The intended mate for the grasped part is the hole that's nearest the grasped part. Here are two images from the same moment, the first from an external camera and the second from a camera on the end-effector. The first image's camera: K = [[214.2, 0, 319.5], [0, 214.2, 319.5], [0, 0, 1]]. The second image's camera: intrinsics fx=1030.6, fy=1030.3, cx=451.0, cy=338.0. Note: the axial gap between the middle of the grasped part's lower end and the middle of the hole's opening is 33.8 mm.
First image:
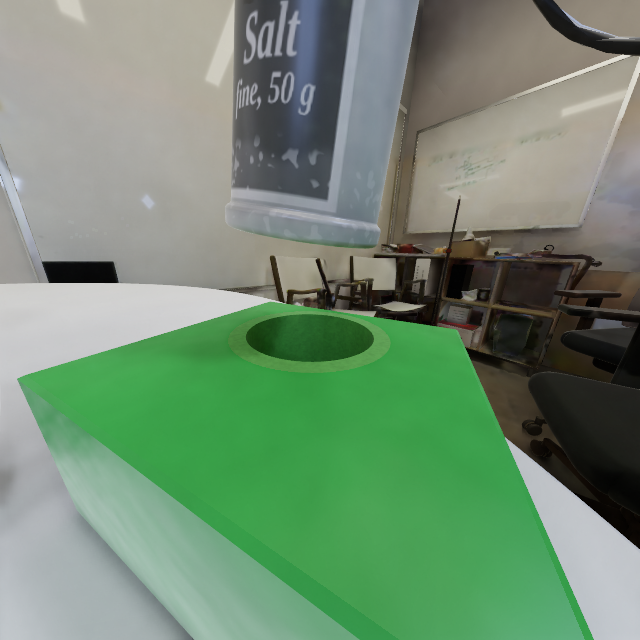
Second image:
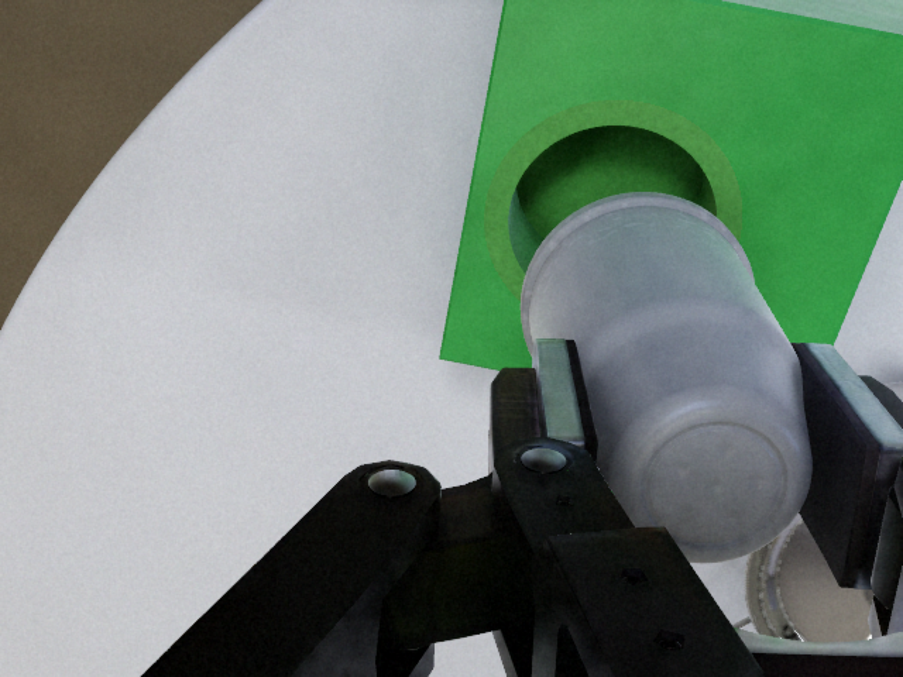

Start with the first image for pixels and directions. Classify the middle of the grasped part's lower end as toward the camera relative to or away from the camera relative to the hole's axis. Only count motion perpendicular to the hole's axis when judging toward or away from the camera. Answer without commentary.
toward
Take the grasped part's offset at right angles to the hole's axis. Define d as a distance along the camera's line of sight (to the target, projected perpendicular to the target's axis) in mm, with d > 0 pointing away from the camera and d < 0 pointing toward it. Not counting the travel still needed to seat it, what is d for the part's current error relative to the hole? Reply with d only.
-3
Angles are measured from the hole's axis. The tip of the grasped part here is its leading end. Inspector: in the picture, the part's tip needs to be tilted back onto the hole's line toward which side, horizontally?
Right
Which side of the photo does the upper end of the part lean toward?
The right.
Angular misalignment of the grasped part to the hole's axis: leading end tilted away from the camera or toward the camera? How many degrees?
away, 8°
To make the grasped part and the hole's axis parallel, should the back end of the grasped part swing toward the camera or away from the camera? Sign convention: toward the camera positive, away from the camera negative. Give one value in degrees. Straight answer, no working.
-8
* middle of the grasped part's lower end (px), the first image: (304, 235)
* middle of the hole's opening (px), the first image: (310, 331)
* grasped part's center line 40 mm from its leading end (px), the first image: (323, 57)
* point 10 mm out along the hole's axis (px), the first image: (311, 306)
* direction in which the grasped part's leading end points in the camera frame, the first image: [-0.14, 0.90, 0.42]
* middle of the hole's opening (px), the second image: (611, 224)
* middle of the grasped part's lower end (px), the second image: (634, 302)
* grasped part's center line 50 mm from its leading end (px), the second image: (682, 414)
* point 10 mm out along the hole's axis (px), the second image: (612, 243)
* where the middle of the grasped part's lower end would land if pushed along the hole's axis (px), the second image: (628, 231)
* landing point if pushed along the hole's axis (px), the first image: (303, 334)
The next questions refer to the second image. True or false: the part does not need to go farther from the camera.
True
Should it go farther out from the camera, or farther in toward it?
Farther in toward the camera, 2 mm.
